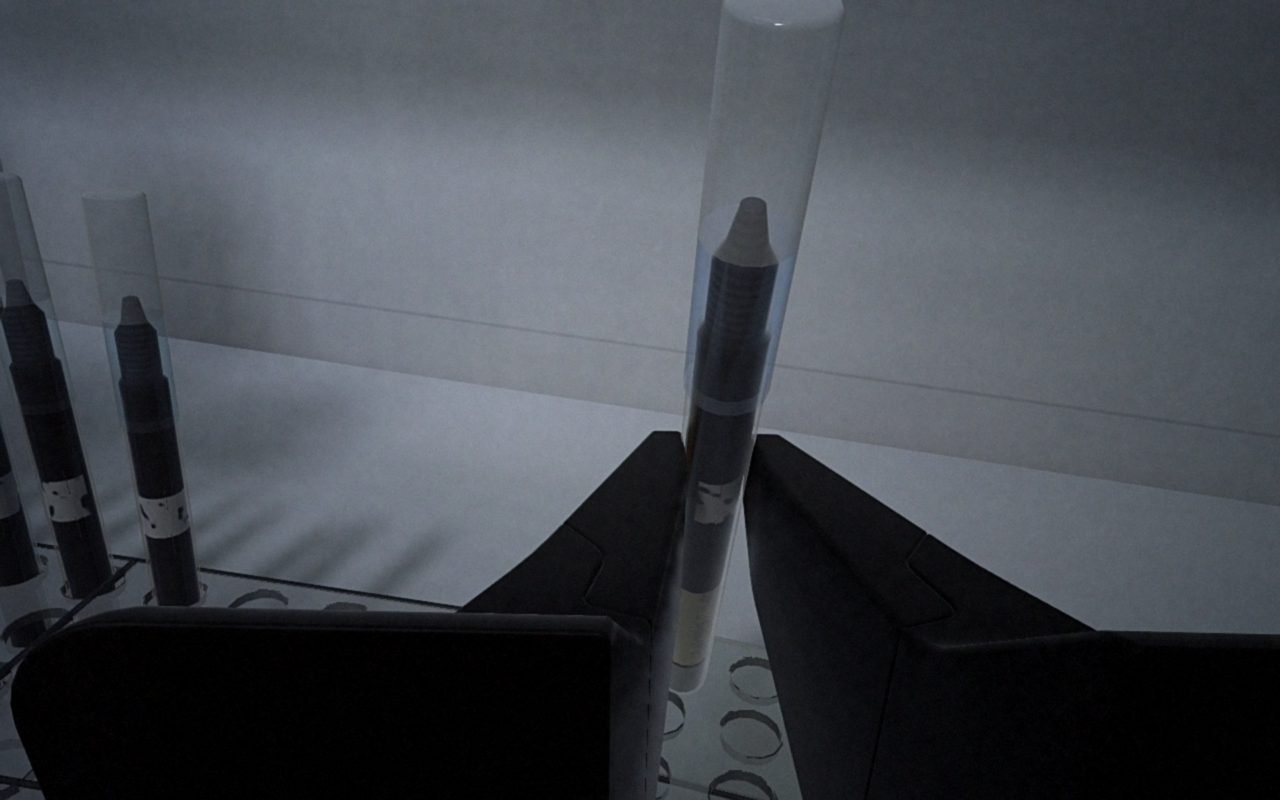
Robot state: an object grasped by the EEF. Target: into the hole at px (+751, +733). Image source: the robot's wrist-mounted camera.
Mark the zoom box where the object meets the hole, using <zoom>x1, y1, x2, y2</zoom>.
<zoom>460, 420, 830, 790</zoom>
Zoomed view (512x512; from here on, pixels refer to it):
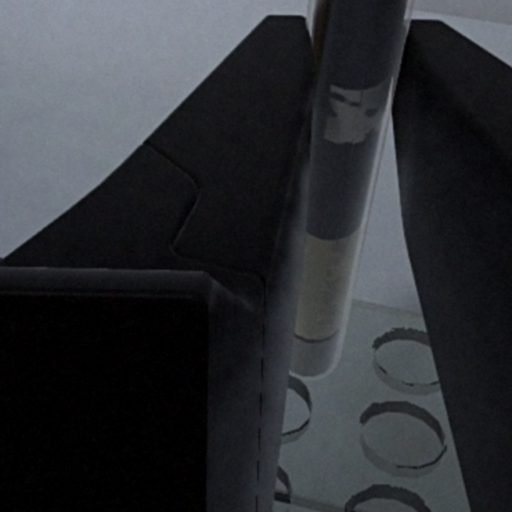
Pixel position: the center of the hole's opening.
(402,433)
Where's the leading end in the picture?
(307,348)
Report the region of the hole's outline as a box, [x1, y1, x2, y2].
[361, 401, 444, 466]
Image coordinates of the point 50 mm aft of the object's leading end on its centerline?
(335,167)
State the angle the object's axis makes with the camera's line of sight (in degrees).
23 deg
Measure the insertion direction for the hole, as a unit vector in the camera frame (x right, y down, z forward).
[-0.07, 0.91, 0.40]
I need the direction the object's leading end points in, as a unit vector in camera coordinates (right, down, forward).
[-0.02, 0.66, 0.75]
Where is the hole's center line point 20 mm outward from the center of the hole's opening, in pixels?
(422,320)
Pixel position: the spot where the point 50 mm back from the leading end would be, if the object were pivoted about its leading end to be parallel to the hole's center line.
(344,42)
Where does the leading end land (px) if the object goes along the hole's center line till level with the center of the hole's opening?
(304,376)
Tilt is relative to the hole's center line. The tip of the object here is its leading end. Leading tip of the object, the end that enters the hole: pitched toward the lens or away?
Away
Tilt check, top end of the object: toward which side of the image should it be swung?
Left
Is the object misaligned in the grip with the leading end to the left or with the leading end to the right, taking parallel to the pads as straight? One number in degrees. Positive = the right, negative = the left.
0
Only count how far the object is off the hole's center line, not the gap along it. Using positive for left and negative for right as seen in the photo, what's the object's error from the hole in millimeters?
+14.9 mm
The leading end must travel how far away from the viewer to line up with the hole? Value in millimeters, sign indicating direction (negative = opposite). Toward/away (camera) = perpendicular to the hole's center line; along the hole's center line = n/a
-7.0
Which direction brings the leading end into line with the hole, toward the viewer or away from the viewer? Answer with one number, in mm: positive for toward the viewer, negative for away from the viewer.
7.0
